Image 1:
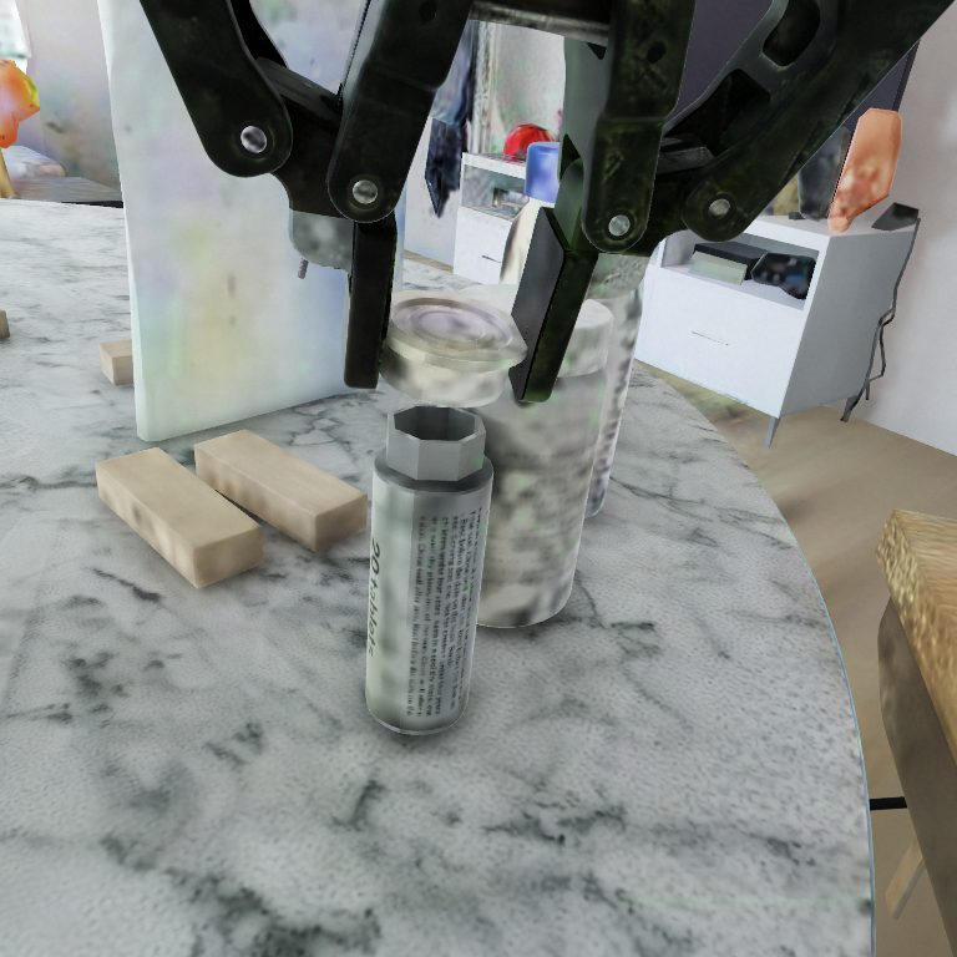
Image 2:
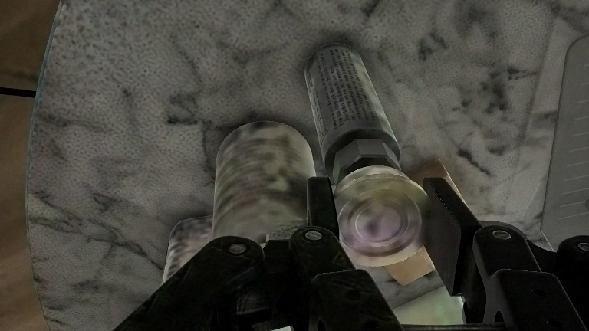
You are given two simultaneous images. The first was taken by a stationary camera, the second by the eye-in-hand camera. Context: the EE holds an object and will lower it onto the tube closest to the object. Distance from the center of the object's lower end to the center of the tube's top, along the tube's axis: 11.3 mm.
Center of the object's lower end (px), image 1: [441, 376]
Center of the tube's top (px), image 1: [436, 422]
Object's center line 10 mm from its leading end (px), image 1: [449, 335]
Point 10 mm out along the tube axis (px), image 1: [439, 382]
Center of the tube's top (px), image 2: [368, 179]
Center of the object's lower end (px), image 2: [373, 201]
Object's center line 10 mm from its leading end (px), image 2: [377, 219]
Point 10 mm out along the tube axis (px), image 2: [374, 197]
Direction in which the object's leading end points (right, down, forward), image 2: [0.01, -0.51, 0.86]
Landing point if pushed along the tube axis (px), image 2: [367, 180]
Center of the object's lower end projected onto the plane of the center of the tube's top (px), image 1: [437, 421]
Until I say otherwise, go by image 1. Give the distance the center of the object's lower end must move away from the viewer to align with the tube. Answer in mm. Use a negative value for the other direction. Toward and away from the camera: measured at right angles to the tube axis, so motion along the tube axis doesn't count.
-1
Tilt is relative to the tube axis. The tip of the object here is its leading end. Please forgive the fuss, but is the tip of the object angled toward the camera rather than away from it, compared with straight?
No
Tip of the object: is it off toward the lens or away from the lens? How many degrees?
Away from the lens, 6.2°
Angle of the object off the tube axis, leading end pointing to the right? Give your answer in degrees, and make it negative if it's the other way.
-6.7
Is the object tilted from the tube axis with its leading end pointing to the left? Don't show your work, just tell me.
Yes
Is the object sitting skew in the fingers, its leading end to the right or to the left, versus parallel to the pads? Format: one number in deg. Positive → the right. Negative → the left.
-1.8
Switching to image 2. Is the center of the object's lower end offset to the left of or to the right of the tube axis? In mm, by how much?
Left, 1 mm
